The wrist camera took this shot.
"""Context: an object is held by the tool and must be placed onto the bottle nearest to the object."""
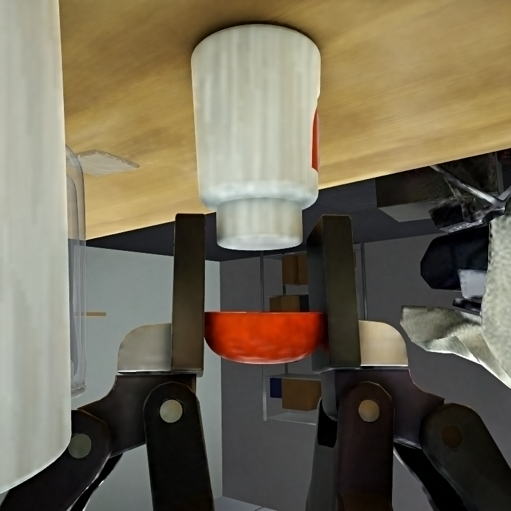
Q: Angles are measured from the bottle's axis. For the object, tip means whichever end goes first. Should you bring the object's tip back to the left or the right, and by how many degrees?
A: The left, 2°
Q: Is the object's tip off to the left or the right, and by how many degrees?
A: The right, 2°
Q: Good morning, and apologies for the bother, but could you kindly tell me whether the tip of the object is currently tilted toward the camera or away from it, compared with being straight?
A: Toward
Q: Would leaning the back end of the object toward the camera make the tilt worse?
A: No
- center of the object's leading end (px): (263, 312)
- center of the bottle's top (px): (259, 244)
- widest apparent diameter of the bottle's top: 86 px
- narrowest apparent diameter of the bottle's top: 13 px
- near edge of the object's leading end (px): (263, 312)
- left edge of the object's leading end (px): (202, 311)
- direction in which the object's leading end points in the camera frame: [0.00, -0.99, 0.10]
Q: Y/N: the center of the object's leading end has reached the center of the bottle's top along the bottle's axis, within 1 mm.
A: no
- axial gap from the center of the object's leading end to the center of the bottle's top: 17.2 mm
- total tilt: 2°
